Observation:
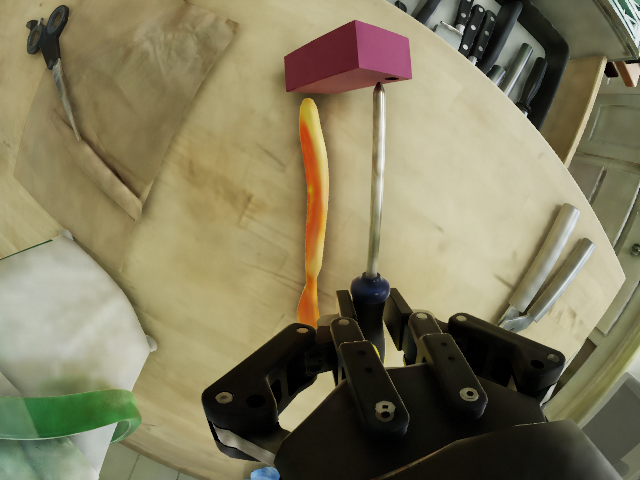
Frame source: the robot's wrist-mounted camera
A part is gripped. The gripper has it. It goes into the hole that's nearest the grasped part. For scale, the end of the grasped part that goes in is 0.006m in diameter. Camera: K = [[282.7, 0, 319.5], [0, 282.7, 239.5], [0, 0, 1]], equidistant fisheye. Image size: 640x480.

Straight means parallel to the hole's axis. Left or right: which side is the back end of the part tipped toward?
Left
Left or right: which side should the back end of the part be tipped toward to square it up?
Right
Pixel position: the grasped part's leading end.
(379, 82)
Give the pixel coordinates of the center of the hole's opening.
(391, 78)
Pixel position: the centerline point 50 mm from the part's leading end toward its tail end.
(377, 185)
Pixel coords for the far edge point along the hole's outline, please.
(391, 80)
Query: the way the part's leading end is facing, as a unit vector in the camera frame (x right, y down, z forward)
[-0.01, -0.94, -0.35]
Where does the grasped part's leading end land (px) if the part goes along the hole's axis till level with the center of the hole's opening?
(379, 79)
